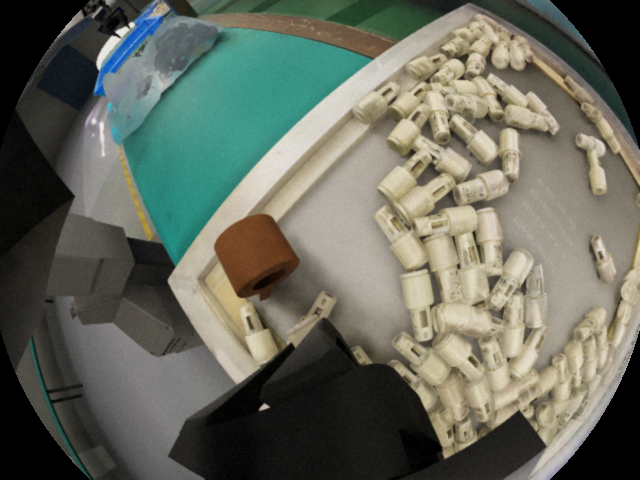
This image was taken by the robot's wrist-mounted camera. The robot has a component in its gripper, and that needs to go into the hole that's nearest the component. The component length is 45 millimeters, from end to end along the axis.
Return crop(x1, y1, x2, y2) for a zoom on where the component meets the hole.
crop(220, 250, 330, 360)
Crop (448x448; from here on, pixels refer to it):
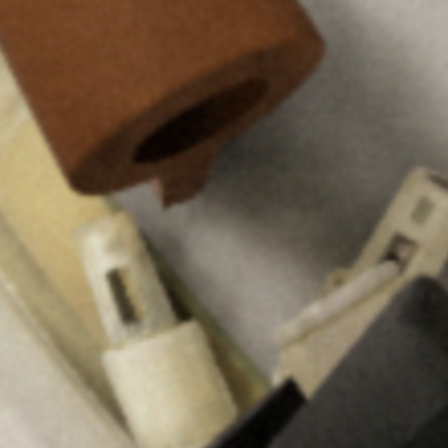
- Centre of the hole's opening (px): (201, 122)
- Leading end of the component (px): (329, 295)
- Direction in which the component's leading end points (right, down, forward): [-0.55, -0.79, 0.26]
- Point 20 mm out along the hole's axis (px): (277, 246)
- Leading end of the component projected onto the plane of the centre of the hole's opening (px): (213, 108)
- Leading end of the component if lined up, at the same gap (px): (314, 304)
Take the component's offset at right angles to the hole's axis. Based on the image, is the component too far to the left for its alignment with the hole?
No
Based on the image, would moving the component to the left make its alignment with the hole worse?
No
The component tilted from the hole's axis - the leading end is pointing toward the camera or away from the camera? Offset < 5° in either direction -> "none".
none
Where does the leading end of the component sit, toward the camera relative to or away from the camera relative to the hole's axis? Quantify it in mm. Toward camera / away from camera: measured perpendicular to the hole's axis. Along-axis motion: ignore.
Hard to tell from this view: probably between 9.0 mm toward and 2.0 mm away. I'd look again from closer, or from another side.
